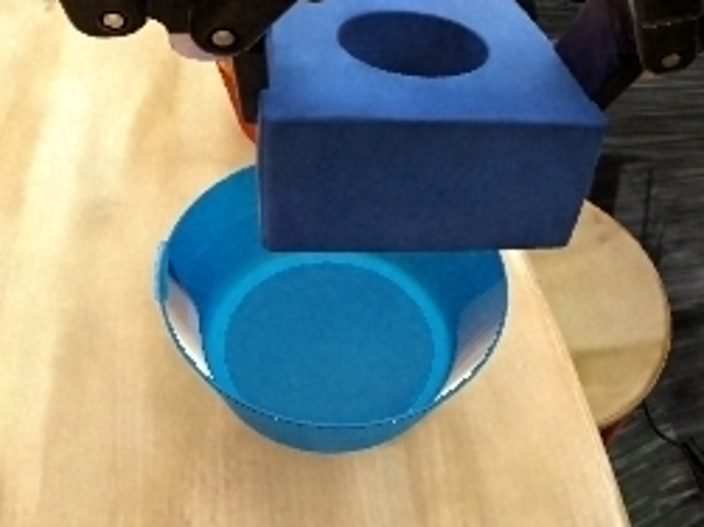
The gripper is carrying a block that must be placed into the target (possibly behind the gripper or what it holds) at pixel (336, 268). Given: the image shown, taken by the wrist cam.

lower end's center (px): (395, 160)
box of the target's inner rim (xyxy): [168, 156, 504, 422]
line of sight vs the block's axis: 56°
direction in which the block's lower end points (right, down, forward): [0.01, 0.78, 0.63]
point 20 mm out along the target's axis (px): (339, 228)
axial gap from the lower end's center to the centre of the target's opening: 54 mm
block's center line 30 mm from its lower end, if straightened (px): (407, 70)
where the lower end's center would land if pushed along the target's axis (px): (377, 281)

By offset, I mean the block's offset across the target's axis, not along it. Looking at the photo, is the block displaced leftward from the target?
No

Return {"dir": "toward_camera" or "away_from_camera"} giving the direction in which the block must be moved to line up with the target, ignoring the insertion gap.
{"dir": "away_from_camera"}

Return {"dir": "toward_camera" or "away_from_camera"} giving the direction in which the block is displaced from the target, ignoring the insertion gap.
{"dir": "toward_camera"}

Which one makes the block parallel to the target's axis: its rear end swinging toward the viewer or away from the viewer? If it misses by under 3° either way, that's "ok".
toward
